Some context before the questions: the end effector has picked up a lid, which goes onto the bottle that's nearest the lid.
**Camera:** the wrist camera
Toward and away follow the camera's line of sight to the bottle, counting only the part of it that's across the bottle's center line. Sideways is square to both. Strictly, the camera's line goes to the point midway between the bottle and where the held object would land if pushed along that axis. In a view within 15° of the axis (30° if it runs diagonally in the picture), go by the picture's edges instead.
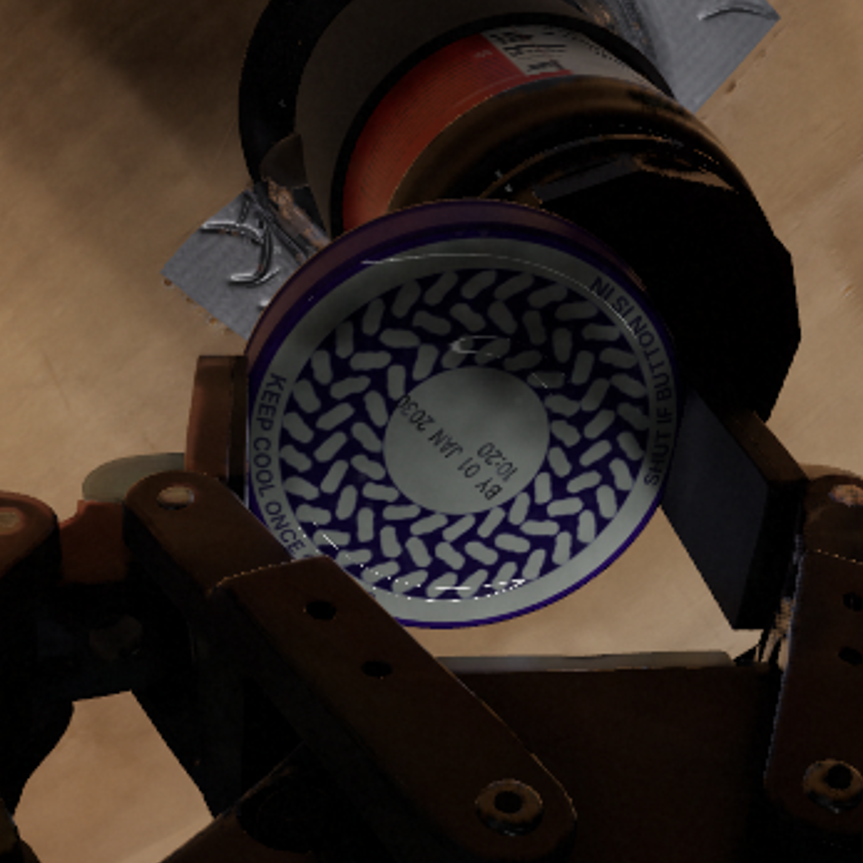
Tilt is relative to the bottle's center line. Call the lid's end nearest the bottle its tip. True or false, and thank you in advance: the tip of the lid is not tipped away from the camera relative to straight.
False

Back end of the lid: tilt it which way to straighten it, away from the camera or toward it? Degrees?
Away from the camera, 4°
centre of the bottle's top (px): [630, 356]
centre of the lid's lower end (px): [457, 415]
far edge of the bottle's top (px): [691, 489]
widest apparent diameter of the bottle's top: 383 px
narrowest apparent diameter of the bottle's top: 316 px
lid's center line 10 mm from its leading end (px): [469, 448]
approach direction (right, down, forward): [-0.03, -0.49, 0.87]
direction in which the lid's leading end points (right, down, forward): [0.02, -0.43, 0.90]
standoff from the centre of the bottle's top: 5.1 mm
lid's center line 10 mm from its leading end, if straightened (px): [471, 452]
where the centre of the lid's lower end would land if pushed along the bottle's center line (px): [450, 398]
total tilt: 4°
